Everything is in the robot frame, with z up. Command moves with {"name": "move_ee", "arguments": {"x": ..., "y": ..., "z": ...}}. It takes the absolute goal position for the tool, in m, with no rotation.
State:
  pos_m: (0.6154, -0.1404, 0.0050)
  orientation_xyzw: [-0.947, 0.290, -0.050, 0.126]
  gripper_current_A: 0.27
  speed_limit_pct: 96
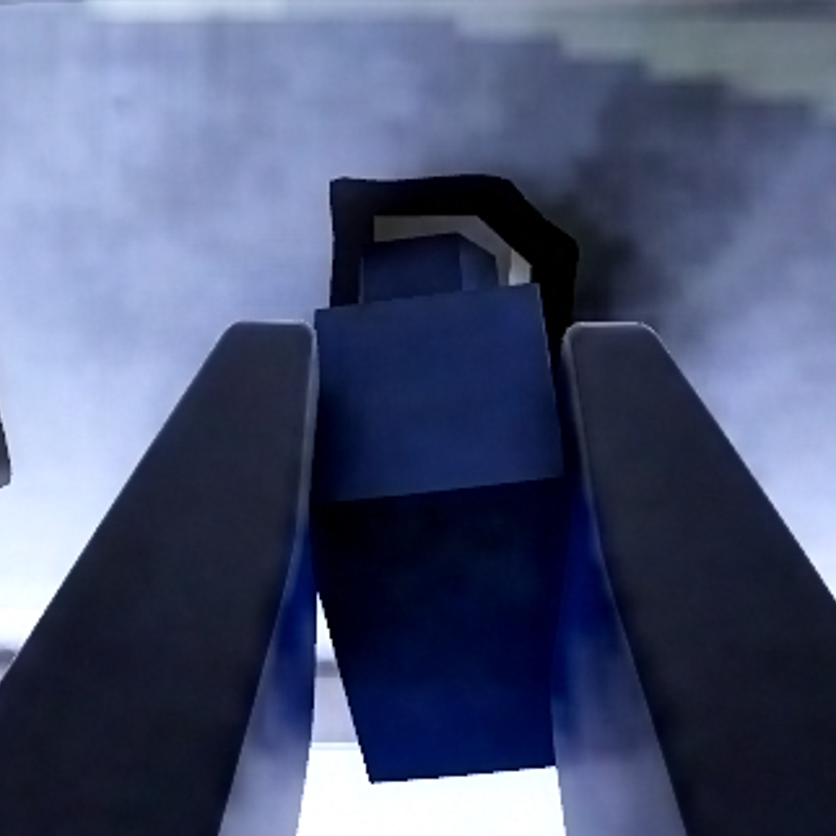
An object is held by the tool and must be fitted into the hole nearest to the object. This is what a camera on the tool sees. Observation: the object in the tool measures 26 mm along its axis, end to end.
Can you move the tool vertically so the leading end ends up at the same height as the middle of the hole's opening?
{"name": "move_ee", "arguments": {"x": 0.6154, "y": -0.1404, "z": 0.0043}}
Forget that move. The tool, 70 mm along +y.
{"name": "move_ee", "arguments": {"x": 0.6154, "y": -0.0704, "z": 0.0050}}
